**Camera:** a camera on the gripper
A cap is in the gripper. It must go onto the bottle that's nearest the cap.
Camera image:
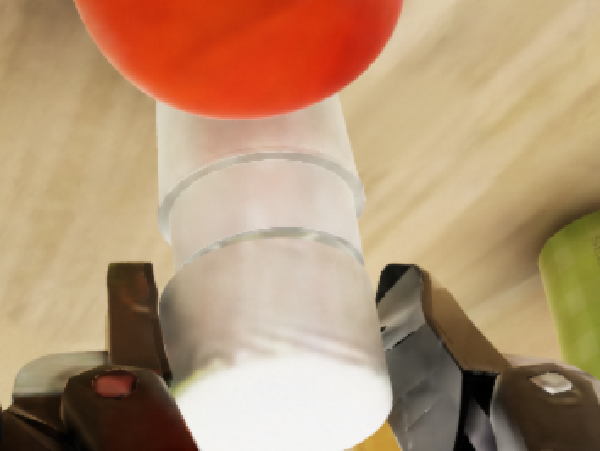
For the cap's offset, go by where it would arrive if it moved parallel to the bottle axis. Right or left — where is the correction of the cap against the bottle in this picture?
Right

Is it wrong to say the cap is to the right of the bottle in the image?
Yes

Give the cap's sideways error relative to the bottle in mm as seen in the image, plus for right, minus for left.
-1.1 mm

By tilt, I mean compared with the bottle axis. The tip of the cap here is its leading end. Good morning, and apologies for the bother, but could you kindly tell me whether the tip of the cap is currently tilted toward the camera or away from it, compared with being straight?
Away
